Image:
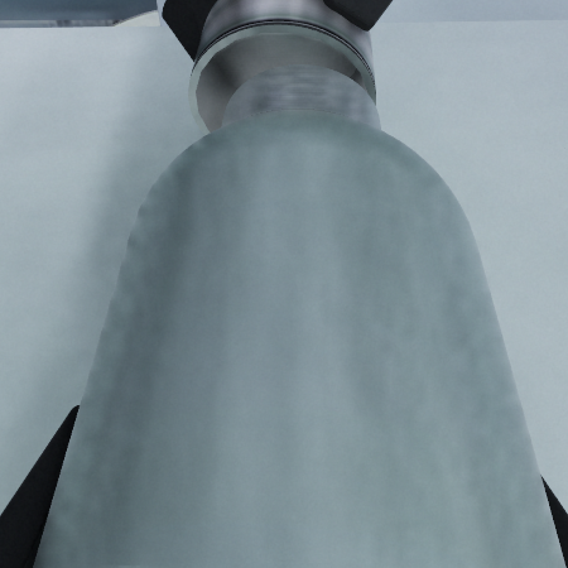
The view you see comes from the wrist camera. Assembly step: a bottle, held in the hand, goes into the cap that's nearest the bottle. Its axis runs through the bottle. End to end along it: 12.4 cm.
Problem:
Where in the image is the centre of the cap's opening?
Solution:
(280, 103)

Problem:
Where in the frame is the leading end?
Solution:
(300, 130)

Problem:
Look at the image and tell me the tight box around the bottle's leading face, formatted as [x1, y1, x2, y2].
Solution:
[222, 64, 380, 188]

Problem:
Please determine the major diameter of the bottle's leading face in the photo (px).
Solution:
158 px

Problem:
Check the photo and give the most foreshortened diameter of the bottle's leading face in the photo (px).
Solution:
123 px

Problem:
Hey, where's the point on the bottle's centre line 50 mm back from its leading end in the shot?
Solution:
(298, 280)

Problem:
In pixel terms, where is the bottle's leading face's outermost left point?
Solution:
(222, 125)

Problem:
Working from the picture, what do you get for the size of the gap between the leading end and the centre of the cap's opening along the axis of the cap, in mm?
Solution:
7 mm

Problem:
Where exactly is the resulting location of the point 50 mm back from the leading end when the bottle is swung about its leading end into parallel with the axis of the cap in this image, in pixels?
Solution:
(292, 291)

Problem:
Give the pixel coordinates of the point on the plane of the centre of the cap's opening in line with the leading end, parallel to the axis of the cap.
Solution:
(301, 113)

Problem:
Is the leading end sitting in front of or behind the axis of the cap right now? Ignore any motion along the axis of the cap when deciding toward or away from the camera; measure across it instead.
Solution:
Behind

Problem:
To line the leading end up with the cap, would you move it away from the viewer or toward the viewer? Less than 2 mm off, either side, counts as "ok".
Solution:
Toward

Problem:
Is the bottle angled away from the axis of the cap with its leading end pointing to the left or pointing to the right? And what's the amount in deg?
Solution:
Left, 1.1 degrees

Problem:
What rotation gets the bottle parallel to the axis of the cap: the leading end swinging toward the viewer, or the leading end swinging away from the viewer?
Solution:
Toward

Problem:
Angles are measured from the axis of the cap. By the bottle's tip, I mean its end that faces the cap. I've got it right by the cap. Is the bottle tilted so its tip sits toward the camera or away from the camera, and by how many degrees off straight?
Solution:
Tip away from the camera, 4.2°
